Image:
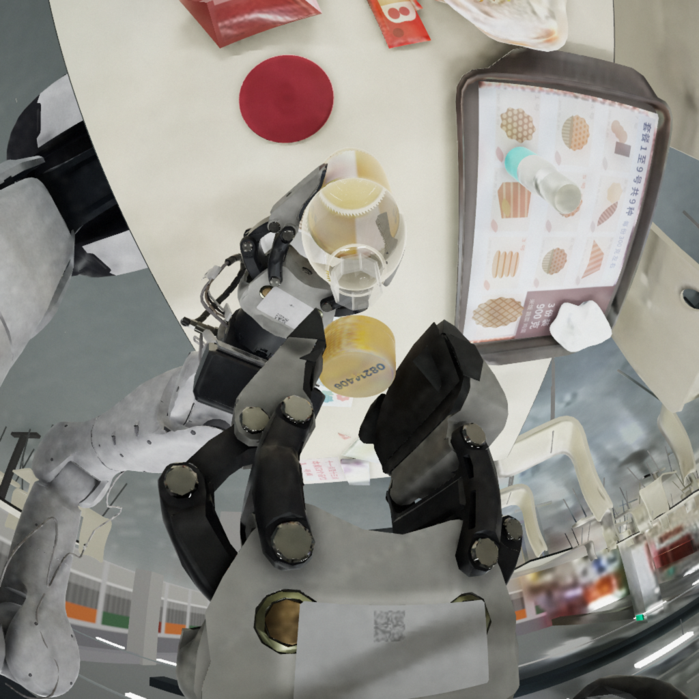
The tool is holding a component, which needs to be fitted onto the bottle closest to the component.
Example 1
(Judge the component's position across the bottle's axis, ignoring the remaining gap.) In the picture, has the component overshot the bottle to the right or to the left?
It has overshot to the left.
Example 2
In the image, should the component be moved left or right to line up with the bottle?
Right
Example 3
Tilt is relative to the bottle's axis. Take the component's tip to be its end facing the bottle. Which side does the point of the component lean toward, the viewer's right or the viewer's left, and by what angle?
The viewer's right, 4°
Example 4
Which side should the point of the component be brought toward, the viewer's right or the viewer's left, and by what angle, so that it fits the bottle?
The viewer's left, 4°
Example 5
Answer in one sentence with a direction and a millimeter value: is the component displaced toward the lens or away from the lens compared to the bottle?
It is displaced 2.7 mm away from the lens.
